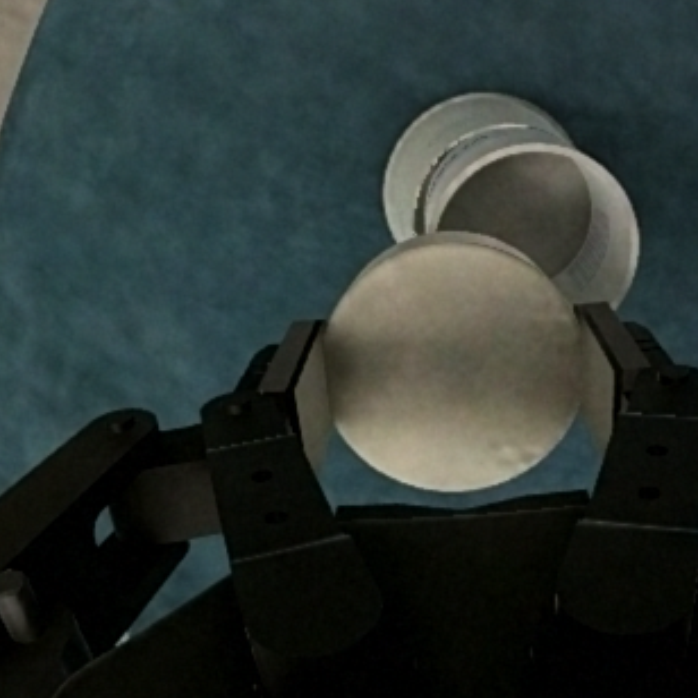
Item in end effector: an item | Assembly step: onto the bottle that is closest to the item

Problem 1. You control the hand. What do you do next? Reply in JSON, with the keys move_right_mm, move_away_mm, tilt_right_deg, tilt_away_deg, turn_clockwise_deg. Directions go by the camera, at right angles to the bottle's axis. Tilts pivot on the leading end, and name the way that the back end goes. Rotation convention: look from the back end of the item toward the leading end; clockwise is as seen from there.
{"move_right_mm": 23.7, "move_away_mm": -15.4, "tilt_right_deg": 0, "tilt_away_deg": 4, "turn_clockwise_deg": 0}
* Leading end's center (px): [451, 346]
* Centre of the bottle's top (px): [534, 251]
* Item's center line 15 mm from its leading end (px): [453, 369]
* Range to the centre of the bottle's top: 16.4 cm
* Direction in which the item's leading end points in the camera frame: [-0.05, -0.15, 0.99]
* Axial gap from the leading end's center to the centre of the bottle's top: 2.7 mm
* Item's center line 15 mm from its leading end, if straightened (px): [454, 373]
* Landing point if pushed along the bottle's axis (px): [451, 342]
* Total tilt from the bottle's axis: 4°
